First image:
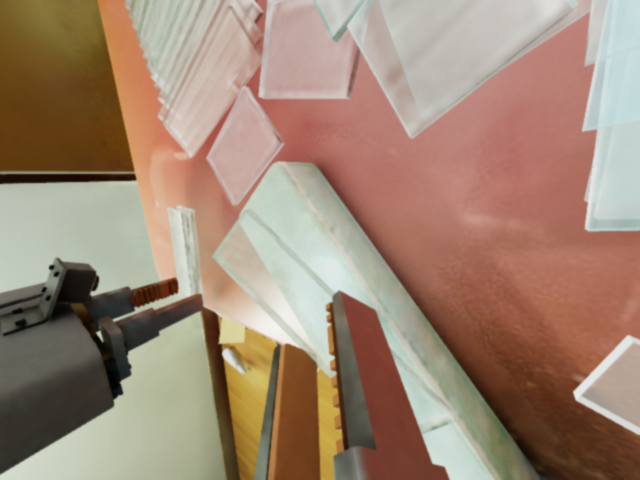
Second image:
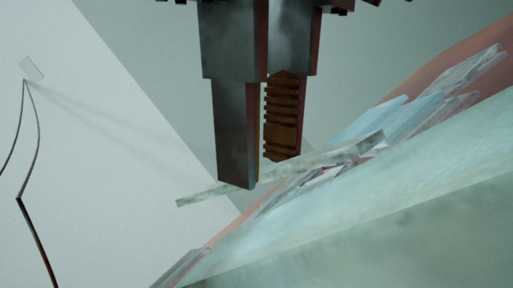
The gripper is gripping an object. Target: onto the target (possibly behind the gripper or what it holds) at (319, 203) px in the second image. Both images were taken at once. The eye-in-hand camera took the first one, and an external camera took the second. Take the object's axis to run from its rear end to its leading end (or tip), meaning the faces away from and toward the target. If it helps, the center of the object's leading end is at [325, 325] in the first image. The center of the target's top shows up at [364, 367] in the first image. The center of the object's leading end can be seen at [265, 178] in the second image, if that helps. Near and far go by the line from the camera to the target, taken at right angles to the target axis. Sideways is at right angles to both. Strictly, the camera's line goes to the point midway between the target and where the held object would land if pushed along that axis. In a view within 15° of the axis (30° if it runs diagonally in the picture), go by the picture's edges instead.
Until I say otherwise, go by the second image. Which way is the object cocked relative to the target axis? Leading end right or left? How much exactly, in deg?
18° left
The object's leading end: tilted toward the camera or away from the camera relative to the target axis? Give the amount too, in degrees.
0°
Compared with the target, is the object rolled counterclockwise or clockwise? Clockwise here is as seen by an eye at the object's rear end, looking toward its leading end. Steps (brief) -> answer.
Across its leading end, its midline runs from [196, 198] to [374, 146]
Matched to the target, that would run from [203, 195] to [369, 149]
So it's rolled about 6° counterclockwise
Answer: Counterclockwise
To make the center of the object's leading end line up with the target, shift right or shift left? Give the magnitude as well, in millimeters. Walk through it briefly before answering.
Leading end at [265, 178], target at [319, 203]
Gap along the axis ≈ 16.1 mm
Pushed straight on, it lands at [289, 208]
Its miss has a component of 25.7 px left
Scale that way ≈ 2.62 px/mm
Offset = 25.7 / 2.62 = 9.8 mm
Answer: 9.8 mm right
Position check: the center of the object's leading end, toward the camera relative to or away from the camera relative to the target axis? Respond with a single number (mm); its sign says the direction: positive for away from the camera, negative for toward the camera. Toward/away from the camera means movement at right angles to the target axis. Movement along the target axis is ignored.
25.5
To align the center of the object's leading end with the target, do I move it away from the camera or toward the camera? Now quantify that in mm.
25.5 mm toward
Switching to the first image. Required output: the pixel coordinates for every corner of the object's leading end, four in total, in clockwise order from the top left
[250, 208], [452, 410], [396, 435], [218, 253]
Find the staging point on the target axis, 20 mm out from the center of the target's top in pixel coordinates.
[339, 402]
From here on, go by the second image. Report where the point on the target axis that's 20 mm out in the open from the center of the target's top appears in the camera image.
[282, 158]
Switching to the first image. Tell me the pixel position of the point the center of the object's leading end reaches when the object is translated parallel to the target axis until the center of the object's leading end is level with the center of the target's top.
[347, 306]
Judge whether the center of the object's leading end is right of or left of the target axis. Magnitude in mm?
20.9 mm left
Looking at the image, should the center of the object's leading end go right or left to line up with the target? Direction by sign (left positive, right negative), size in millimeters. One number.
-20.9
